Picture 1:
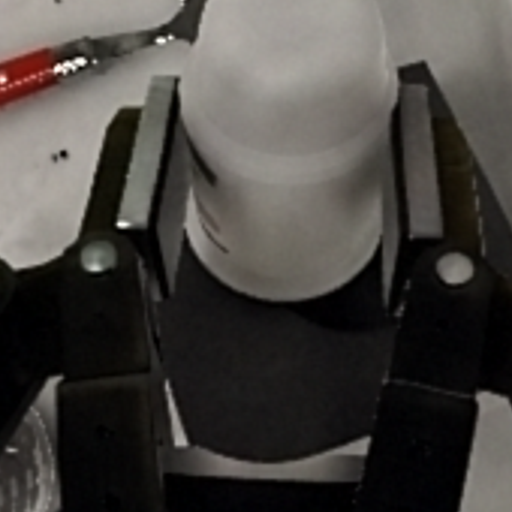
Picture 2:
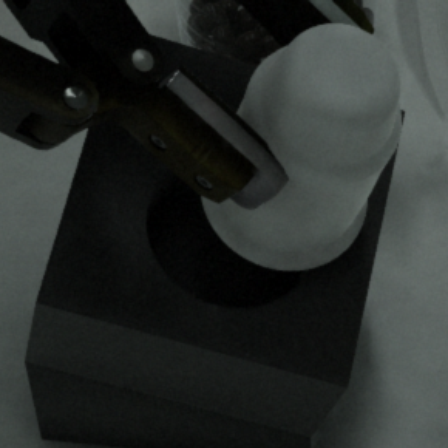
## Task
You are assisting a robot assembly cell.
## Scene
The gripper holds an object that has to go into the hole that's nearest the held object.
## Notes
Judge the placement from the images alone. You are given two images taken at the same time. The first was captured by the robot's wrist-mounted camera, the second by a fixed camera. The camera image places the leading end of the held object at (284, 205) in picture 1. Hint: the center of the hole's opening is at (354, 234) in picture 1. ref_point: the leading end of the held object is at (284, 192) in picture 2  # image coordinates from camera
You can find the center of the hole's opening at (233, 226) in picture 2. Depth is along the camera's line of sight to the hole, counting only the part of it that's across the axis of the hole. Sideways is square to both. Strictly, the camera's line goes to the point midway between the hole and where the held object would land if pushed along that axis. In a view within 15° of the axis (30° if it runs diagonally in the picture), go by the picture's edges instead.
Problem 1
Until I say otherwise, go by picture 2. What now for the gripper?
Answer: Move the object 8.7 mm left and 14.6 mm towards the camera. Then guide it straight in.
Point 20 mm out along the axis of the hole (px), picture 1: (362, 195)
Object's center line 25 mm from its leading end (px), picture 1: (286, 150)
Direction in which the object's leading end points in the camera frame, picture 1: [-0.05, 0.45, 0.89]
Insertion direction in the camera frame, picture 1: [-0.04, 0.45, 0.89]
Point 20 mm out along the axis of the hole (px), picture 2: (246, 195)
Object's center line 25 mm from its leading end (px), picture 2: (304, 152)
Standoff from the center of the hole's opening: 2.5 mm
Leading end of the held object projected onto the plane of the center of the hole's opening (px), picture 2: (282, 196)
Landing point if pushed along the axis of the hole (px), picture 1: (284, 210)
